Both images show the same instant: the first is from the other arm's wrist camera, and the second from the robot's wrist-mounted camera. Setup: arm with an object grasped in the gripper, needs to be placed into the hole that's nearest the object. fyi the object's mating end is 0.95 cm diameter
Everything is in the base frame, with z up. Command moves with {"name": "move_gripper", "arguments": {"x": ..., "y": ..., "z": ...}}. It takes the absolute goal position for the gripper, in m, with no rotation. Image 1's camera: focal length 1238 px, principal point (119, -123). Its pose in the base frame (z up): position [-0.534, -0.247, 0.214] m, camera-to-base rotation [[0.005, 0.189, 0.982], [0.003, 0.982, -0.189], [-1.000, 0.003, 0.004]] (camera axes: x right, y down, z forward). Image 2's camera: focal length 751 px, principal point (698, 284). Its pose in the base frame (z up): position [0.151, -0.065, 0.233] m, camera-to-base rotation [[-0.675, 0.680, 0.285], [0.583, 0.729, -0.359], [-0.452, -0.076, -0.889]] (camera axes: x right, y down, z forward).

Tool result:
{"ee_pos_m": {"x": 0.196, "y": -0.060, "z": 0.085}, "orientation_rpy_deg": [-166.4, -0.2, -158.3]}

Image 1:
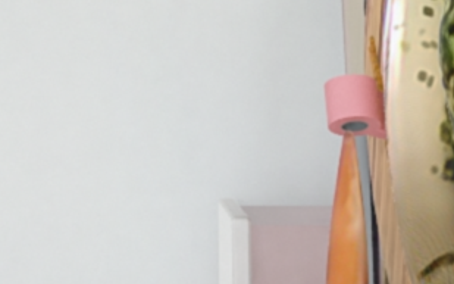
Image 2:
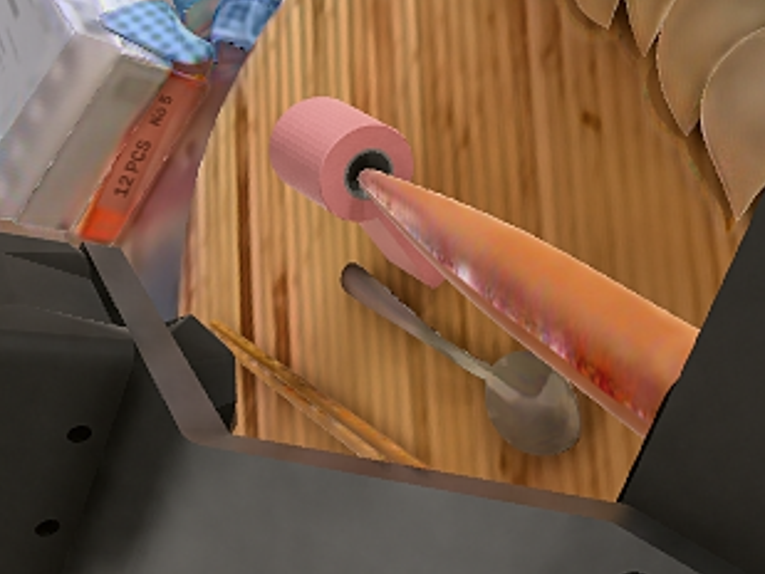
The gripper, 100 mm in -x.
{"name": "move_gripper", "arguments": {"x": 0.096, "y": -0.060, "z": 0.085}}
